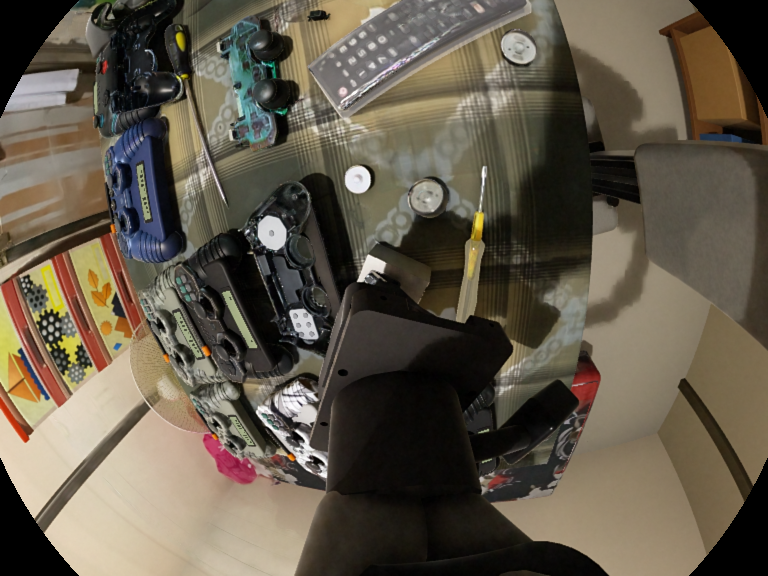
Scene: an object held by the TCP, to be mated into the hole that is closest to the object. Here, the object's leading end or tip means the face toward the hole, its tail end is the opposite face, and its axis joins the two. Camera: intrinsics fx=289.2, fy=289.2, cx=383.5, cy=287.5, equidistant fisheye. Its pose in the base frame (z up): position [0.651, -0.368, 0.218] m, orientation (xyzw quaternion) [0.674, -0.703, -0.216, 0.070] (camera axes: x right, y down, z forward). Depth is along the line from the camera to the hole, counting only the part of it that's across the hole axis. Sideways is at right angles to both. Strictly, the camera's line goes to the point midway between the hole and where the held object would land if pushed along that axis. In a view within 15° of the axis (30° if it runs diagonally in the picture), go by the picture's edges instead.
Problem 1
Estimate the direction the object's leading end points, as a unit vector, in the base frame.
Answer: [0.01, -0.01, -1.00]
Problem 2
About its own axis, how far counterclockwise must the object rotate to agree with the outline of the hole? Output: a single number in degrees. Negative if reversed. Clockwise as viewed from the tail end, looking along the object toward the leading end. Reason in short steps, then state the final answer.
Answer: Across its leading end, its midline runs from (367, 274) to (388, 290)
Matched to the hole, that would run from (365, 277) to (389, 288)
So it's rolled about 14° clockwise
Final answer: 14
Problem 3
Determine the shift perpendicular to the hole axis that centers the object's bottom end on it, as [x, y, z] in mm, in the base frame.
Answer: [-1.5, -3.3, 0.0]
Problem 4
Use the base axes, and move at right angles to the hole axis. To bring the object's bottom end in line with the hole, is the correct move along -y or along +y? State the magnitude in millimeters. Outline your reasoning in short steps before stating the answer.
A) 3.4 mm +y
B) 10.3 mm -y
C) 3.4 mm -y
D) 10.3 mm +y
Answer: Move right ≈ 3.6 mm, along [-0.51, -0.86, 0.00]
Move to the far side ≈ -0.5 mm, along [-0.86, 0.51, 0.00]
y: 3.6 × -0.86 + -0.5 × 0.51 = -3.4 mm
Final answer: C
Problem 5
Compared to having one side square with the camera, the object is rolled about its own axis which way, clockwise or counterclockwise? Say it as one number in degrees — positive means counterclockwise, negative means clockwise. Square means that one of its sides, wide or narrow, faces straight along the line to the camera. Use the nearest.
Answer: -9
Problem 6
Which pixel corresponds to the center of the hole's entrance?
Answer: (382, 284)
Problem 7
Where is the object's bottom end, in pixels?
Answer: (377, 282)
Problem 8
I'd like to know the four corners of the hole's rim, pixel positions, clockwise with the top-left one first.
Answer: (372, 269), (400, 282), (392, 298), (365, 286)
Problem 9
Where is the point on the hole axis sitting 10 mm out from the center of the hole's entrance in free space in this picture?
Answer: (379, 289)
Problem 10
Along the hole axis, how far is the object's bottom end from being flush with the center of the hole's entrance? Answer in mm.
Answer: 0.4 mm
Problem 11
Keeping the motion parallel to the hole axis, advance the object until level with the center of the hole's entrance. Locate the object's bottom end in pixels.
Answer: (377, 282)
